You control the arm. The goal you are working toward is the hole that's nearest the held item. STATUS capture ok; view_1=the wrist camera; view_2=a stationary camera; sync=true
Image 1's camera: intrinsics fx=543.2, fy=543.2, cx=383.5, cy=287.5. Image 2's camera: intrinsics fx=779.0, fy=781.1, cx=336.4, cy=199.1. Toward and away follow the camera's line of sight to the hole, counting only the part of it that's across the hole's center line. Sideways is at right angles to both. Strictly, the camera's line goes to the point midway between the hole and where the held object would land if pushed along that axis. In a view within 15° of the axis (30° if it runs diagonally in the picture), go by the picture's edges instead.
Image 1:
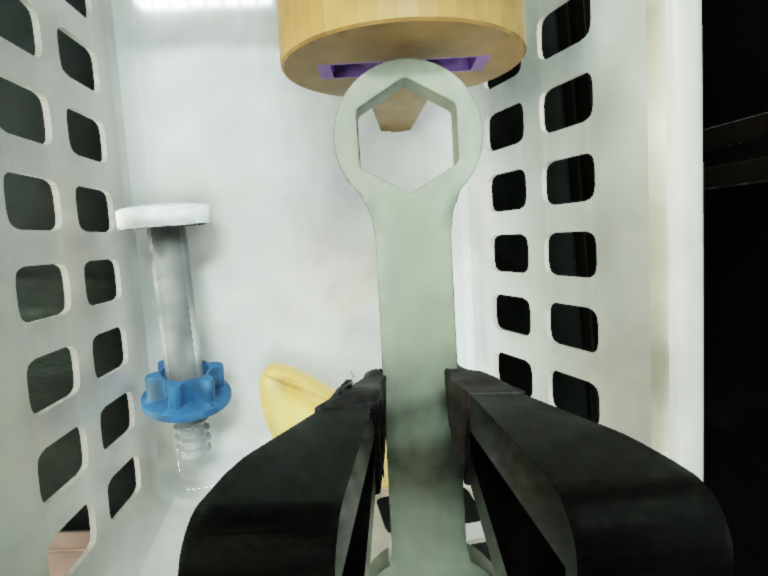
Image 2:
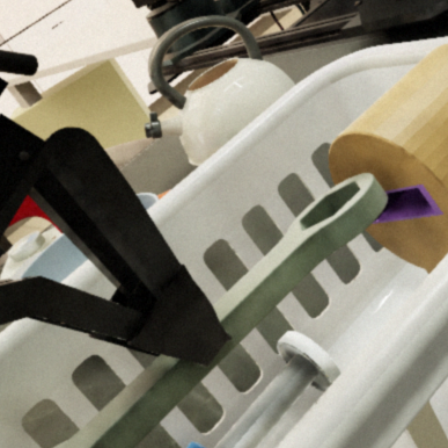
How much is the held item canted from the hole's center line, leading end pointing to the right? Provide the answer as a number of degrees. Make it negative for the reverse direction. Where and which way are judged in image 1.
0

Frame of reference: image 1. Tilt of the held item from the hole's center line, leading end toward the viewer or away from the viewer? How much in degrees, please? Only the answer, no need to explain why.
0 degrees

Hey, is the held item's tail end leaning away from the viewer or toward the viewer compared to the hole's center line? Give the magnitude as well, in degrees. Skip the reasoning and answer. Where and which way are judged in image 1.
0 degrees

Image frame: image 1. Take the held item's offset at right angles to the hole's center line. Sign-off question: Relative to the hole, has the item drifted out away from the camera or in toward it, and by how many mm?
In toward the camera, 13 mm

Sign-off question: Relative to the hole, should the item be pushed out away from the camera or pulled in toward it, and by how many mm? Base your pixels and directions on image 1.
Out away from the camera, 13 mm

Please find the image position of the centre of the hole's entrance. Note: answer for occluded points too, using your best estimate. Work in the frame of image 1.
(402, 67)

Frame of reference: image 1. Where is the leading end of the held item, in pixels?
(403, 63)

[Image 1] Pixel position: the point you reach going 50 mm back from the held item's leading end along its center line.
(412, 263)

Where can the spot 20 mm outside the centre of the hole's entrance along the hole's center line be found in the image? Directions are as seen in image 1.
(406, 142)

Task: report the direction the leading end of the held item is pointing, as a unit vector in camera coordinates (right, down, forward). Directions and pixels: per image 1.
[-0.05, -1.00, -0.09]

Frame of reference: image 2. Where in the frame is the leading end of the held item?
(370, 183)

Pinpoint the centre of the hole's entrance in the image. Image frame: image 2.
(395, 205)

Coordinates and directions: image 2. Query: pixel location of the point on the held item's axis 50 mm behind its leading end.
(274, 275)

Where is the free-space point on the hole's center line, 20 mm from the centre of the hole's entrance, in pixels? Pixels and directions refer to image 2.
(360, 241)

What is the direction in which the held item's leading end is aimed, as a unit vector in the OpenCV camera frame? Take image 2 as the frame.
[0.65, -0.62, 0.44]

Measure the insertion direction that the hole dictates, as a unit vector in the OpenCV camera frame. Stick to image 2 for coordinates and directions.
[0.65, -0.62, 0.44]

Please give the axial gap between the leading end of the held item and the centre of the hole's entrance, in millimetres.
3 mm

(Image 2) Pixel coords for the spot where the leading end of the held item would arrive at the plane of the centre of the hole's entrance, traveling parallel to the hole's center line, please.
(375, 178)

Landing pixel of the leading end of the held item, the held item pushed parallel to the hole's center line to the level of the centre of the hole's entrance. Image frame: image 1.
(403, 52)

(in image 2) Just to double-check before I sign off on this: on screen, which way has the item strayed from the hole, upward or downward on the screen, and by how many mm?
Upward, 12 mm

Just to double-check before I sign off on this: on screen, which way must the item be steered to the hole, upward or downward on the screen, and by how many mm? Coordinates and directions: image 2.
Downward, 12 mm
